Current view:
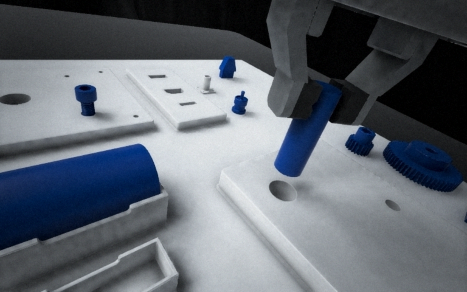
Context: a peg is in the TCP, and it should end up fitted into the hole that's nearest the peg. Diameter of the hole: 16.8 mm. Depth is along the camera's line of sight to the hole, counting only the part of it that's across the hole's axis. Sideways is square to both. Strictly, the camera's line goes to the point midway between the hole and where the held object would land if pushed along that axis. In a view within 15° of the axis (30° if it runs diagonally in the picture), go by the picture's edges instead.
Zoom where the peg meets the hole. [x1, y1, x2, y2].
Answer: [220, 50, 380, 210]
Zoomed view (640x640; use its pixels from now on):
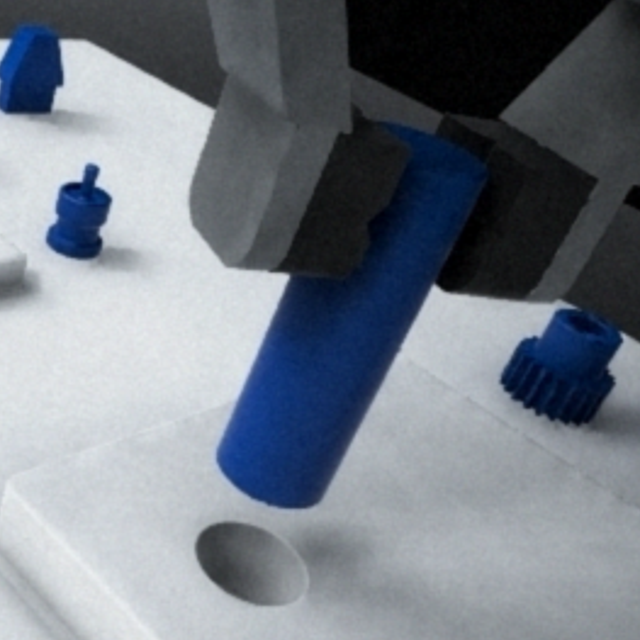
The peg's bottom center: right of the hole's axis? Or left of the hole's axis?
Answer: left
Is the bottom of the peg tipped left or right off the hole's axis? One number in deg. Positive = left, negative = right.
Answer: 1
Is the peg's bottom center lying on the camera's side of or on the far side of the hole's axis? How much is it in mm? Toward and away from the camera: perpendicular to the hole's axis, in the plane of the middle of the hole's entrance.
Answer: far side, 2.7 mm
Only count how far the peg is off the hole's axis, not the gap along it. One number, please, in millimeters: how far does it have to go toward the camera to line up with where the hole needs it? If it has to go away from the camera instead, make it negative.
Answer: +2.7 mm
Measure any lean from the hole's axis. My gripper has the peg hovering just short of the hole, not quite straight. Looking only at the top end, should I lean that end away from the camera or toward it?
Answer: Toward the camera.
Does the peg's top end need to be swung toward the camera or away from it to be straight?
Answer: The top end needs to be swung toward the camera.
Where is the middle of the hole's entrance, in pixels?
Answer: (251, 561)
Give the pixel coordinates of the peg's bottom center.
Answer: (269, 473)
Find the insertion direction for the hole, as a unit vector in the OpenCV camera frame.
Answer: [-0.21, 0.81, 0.55]
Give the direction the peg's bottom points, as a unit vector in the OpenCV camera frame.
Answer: [-0.24, 0.81, 0.53]
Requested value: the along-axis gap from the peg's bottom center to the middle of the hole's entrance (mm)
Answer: 13.7 mm
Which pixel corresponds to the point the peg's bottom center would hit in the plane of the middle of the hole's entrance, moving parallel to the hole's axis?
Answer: (238, 542)
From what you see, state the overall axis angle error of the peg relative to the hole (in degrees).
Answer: 2°
